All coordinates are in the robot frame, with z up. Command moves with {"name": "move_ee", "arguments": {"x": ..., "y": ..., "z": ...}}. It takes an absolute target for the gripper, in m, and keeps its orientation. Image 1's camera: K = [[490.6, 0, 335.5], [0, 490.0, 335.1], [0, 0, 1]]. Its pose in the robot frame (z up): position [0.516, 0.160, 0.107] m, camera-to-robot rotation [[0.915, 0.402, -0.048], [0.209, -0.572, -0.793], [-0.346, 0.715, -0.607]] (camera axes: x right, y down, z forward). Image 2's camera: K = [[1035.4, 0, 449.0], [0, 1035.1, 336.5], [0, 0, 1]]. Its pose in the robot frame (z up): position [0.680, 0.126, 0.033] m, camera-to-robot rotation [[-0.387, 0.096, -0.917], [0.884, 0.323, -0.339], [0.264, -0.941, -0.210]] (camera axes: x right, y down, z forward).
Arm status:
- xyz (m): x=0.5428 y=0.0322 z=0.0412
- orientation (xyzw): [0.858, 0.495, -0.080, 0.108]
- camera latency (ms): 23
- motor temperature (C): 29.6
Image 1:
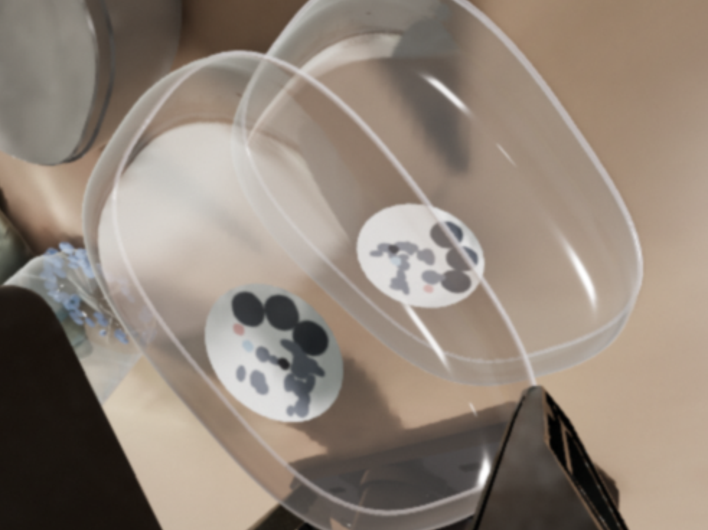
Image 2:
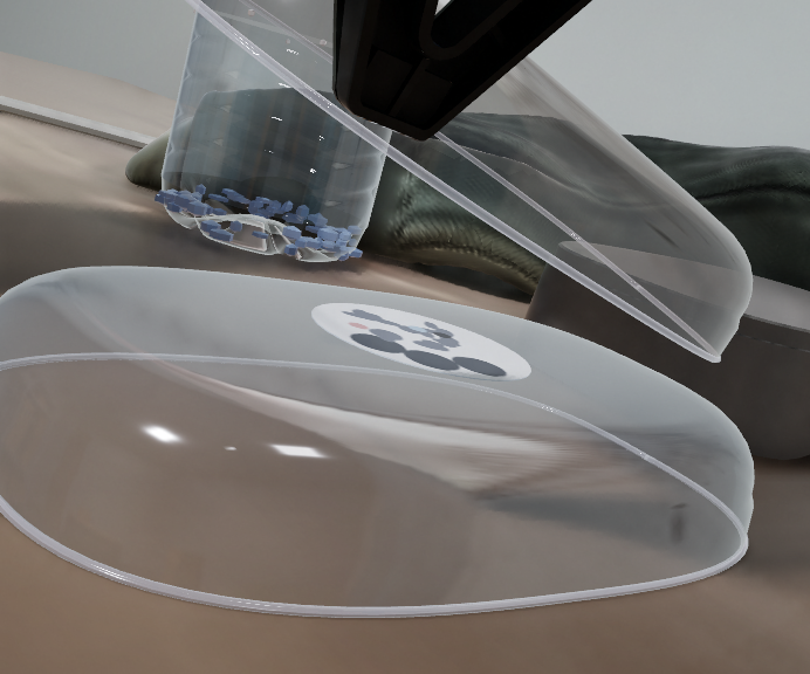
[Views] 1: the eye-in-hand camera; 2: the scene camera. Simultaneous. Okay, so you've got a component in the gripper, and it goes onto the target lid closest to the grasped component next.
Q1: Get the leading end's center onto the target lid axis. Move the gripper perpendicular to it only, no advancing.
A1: {"name": "move_ee", "arguments": {"x": 0.5645, "y": 0.0442, "z": 0.0412}}
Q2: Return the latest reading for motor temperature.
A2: 29.6 C
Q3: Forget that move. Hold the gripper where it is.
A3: {"name": "move_ee", "arguments": {"x": 0.5428, "y": 0.0322, "z": 0.0412}}
